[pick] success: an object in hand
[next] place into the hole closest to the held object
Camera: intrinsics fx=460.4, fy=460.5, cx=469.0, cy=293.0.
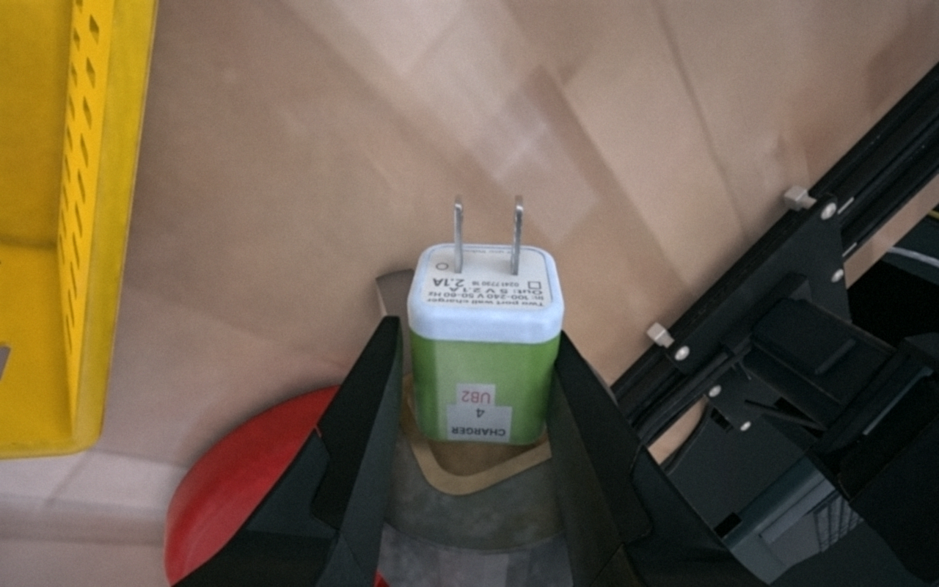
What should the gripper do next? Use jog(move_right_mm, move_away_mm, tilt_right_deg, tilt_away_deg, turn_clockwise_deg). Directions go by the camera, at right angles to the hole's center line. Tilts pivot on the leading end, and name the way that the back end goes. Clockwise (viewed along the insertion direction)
jog(-0.1, 0.0, 0, -4, -29)
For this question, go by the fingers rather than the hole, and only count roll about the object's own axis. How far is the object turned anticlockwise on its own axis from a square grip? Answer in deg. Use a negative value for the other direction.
-1
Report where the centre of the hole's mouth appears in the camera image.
(481,408)
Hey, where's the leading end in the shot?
(481,399)
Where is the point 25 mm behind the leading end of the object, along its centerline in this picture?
(484,325)
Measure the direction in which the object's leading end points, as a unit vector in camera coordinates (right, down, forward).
[-0.01, 0.84, 0.54]
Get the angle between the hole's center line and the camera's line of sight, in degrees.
39
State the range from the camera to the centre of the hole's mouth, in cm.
13.0 cm
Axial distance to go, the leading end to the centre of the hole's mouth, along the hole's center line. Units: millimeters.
3.6 mm
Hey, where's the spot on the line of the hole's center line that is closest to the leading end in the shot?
(481,399)
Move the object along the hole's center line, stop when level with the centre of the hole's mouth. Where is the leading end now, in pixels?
(481,408)
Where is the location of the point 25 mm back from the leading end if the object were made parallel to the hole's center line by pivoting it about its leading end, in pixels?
(483,329)
